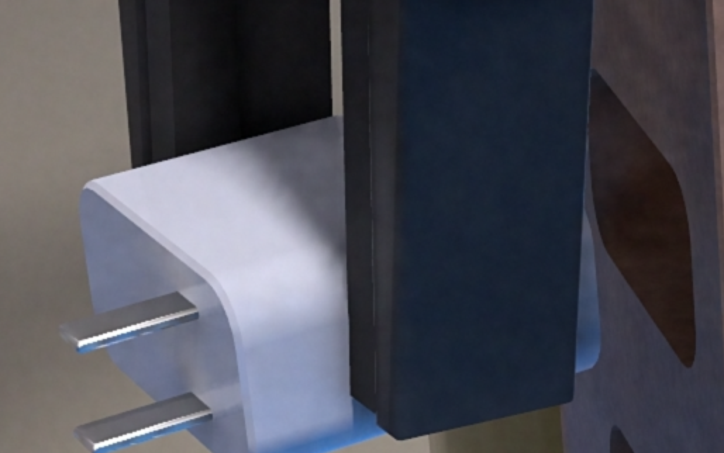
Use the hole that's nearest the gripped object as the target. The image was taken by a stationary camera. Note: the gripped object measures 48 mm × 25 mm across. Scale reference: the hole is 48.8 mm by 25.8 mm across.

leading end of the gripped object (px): (500, 227)
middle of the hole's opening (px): (637, 212)
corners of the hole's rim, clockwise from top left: (582, 51), (687, 186), (698, 388), (594, 234)
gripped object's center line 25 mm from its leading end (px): (316, 280)
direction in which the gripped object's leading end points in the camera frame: [0.86, -0.25, 0.45]

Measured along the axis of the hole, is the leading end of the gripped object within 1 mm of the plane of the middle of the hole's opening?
no
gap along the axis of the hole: 17 mm
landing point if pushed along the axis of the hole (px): (632, 206)
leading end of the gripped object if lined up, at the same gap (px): (505, 233)

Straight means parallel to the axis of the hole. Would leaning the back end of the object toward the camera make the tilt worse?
Yes

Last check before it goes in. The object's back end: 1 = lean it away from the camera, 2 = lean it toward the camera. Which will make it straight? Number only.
1

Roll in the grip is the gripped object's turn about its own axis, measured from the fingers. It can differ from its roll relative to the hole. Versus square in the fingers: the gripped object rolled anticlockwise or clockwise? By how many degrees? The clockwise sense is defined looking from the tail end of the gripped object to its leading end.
1 deg clockwise

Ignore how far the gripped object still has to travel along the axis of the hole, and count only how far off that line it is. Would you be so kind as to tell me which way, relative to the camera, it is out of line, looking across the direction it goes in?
Away from the camera

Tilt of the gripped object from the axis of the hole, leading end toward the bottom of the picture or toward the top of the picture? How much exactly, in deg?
7 deg up

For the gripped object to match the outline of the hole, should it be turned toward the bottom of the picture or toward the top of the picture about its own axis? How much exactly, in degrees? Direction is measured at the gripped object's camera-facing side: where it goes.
1 deg down
